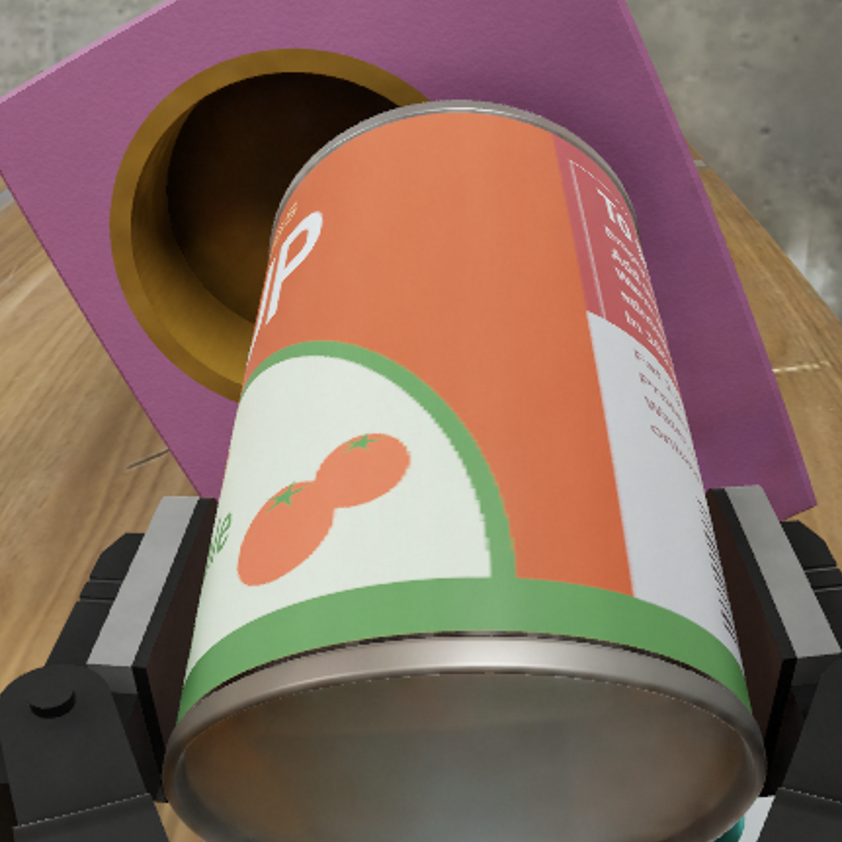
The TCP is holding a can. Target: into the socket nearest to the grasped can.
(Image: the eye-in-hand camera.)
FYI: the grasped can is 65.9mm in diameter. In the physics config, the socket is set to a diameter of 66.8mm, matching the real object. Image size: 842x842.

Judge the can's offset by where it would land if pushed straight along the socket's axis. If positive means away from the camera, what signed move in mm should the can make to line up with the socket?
+7 mm
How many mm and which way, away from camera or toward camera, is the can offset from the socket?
7 mm toward the camera.
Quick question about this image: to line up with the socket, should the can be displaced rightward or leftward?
It should be displaced leftward.
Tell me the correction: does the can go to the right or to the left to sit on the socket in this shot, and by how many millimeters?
To the left, 29 millimeters
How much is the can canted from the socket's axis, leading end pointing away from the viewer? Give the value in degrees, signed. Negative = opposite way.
-16
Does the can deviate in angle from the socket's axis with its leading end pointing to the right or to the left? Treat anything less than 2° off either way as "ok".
left
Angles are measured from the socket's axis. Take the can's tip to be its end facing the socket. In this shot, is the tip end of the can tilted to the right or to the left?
It's tilted to the left.
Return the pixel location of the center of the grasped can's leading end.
(455, 264)
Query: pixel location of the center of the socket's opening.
(297, 243)
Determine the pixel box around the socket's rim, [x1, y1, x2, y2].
[130, 72, 471, 397]
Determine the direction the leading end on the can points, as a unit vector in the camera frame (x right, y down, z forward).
[0.05, -0.59, 0.81]
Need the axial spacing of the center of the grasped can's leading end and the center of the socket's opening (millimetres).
14
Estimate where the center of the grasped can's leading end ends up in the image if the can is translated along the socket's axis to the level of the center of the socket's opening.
(454, 238)
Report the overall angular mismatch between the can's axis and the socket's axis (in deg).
16
